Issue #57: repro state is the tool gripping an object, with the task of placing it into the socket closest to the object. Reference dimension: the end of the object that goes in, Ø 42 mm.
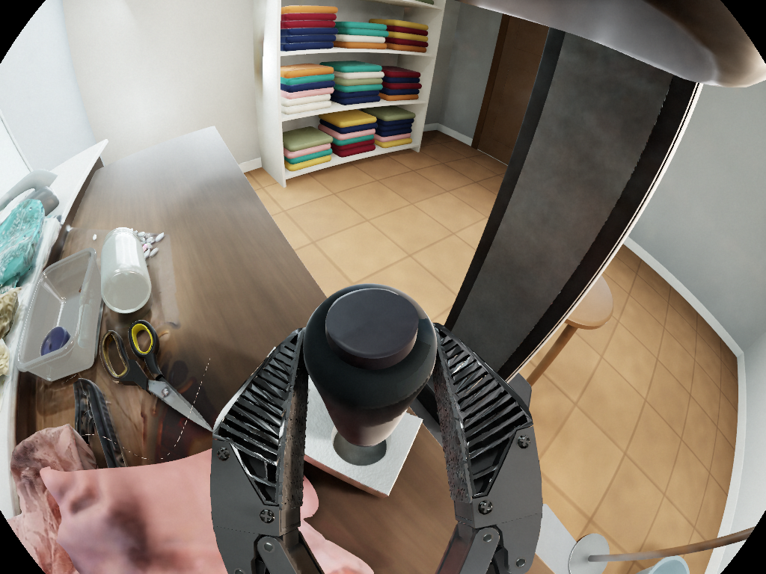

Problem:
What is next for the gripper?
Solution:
Swing the object's tail end 3 degrees away from the camera, pivoting on its leading end. Move the object 9.1 mm toward the camera. Then slide it straight in.

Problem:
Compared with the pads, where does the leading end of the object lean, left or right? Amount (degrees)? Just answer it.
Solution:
Left, 4 degrees

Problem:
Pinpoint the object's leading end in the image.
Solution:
(364, 422)

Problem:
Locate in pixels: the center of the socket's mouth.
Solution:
(361, 437)

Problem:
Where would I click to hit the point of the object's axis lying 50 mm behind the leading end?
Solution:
(366, 400)

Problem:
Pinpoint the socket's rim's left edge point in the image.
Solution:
(331, 431)

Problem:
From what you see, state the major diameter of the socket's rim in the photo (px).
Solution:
60 px

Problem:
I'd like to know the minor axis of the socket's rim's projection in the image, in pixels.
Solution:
55 px

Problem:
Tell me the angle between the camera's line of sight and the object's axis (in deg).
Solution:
14 degrees

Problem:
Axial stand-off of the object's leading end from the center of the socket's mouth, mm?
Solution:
Unclear when looking along the axis: roughly 0 to 24 mm. A look from the side would settle it.

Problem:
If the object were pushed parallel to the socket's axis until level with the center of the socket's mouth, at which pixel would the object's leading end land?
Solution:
(364, 425)
